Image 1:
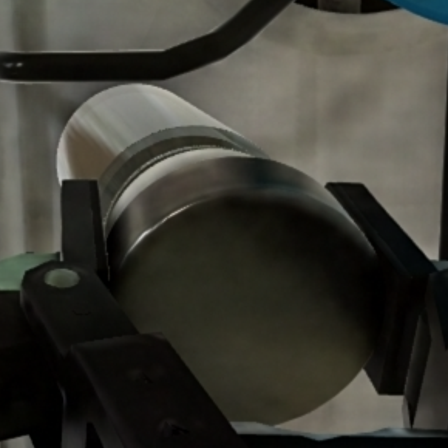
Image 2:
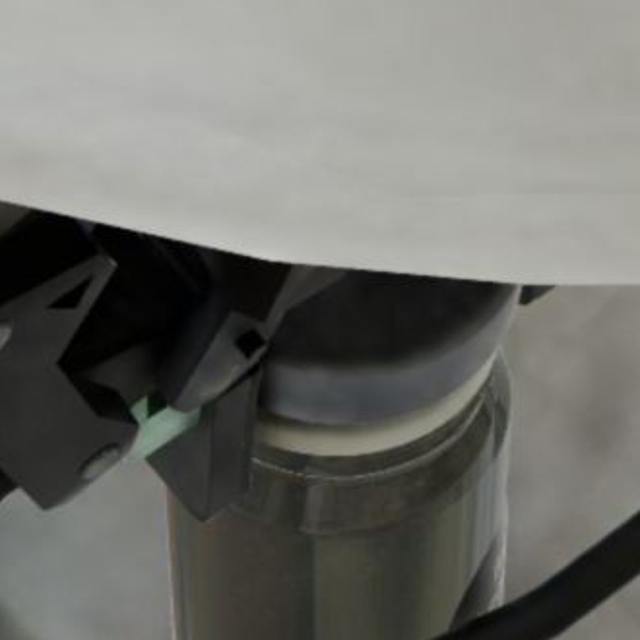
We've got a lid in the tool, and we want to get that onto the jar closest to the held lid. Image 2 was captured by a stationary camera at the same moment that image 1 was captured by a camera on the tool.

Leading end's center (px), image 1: (226, 274)
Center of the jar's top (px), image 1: (215, 263)
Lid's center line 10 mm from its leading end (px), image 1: (239, 304)
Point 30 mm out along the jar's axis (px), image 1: (267, 329)
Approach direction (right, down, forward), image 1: [-0.02, -0.18, 0.98]
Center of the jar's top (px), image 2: (335, 294)
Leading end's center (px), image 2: (336, 259)
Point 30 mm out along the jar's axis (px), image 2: (333, 134)
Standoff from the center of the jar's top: 6.3 mm
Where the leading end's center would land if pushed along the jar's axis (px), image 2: (336, 291)
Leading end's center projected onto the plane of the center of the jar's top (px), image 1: (217, 262)
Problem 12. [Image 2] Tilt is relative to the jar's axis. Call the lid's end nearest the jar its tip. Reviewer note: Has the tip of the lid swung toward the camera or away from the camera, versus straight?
The tip has swung 9° away from the camera.
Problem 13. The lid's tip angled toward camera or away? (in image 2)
away
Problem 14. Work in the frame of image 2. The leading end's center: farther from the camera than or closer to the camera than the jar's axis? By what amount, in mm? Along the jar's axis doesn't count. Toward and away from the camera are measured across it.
Farther, 0.3 mm
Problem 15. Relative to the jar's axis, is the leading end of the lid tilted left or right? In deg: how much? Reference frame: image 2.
Left, 4°
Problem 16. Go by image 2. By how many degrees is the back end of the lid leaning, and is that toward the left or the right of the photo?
4°, toward the right.
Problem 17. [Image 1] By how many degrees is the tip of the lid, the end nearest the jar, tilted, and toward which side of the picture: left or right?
2° to the right
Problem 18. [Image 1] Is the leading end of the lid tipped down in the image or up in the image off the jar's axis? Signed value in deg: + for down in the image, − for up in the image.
-10
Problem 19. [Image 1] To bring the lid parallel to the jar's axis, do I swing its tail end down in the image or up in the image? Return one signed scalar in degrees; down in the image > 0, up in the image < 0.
-10
